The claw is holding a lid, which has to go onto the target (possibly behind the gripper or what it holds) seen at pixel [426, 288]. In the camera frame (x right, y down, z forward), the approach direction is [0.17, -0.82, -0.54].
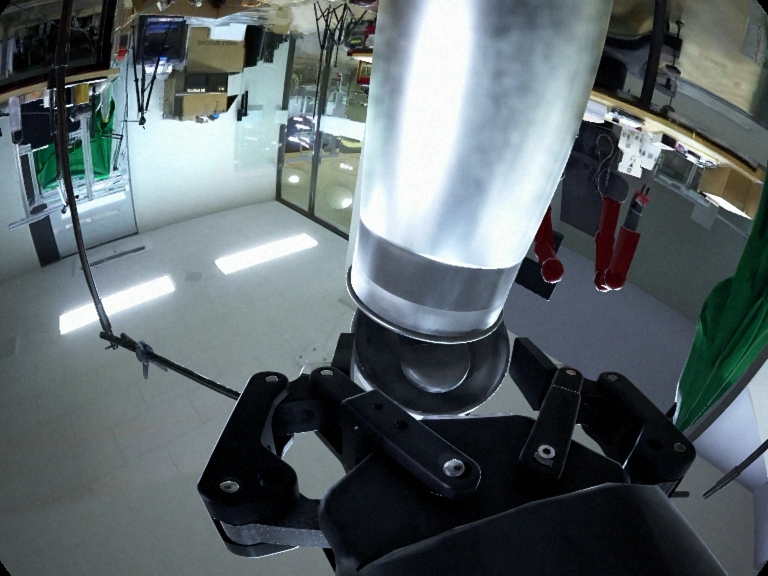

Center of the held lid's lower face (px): [434, 335]
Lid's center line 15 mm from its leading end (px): [428, 347]
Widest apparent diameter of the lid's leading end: 164 px
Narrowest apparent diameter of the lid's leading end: 144 px
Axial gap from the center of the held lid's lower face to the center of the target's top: 19.2 mm
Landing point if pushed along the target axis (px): [444, 305]
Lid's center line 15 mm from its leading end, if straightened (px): [427, 355]
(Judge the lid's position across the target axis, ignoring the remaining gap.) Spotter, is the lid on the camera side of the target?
Yes
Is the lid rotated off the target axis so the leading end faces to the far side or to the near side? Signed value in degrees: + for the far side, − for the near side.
-22
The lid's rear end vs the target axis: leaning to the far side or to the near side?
Far side
